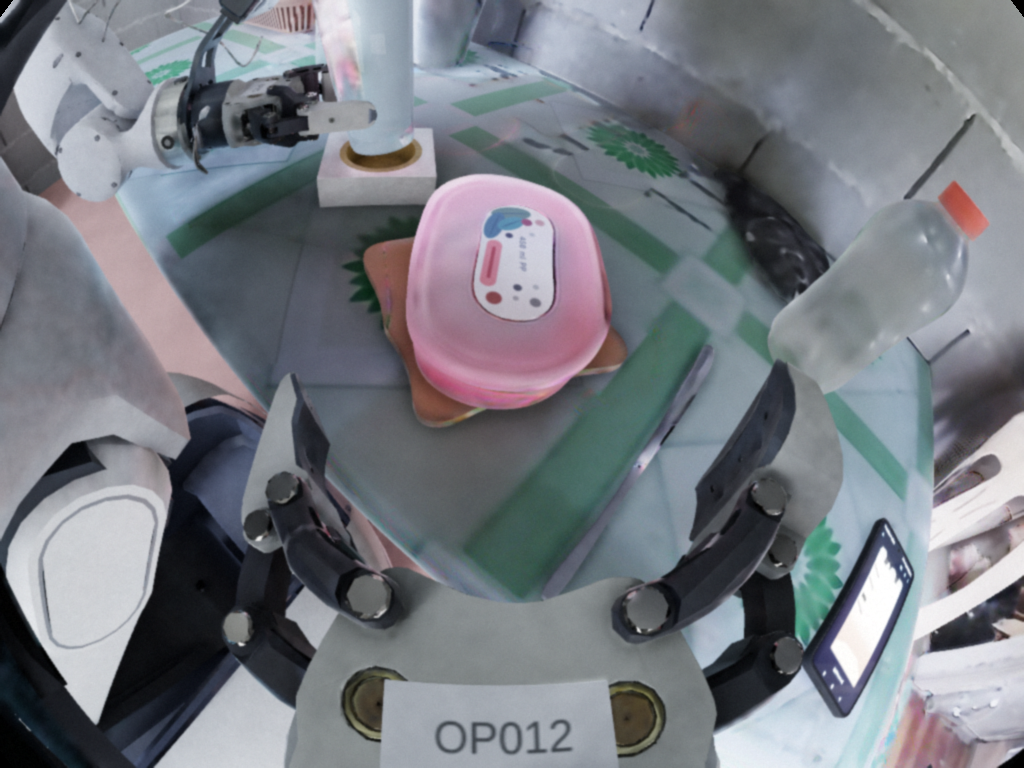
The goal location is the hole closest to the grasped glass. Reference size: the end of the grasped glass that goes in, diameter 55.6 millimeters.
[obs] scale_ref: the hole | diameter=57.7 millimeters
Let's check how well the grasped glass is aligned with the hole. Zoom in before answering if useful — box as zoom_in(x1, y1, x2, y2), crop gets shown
zoom_in(230, 0, 490, 260)
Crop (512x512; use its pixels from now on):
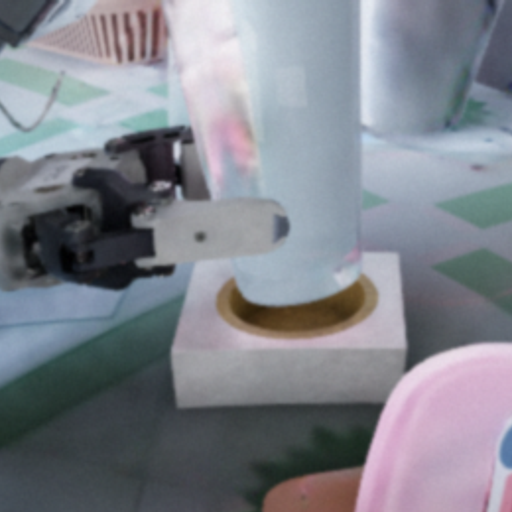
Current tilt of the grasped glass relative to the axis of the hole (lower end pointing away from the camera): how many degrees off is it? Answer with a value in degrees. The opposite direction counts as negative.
-4
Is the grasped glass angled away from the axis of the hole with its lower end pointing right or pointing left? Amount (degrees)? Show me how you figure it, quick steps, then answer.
Lower end at (301, 278)
50 mm back along its center line: (284, 171)
If it were straight, that would be at (306, 172)
The difference has a component of 21.6 px left
At about 2.59 px/mm, that's 21.6 / 2.59 = 8.3 mm
Its upper end leans asin(8.3 / 50) = 10° that way, so its lower end points right
Final answer: right, 10°
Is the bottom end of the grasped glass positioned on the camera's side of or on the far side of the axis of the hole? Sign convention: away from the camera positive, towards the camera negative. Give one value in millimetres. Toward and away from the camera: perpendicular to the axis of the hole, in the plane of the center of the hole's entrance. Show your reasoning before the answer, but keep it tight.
Lower end at (301, 278), hole at (297, 295)
Gap along the axis ≈ 7.0 mm
Pushed straight in, it lands at (301, 292)
Its miss has a component of 2.8 px away from the camera
Scale that way ≈ 1.16 px/mm
Offset = 2.8 / 1.16 = 2.4 mm
Final answer: 2.4
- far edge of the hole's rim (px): (298, 264)
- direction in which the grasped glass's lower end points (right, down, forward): [-0.03, 0.52, 0.85]
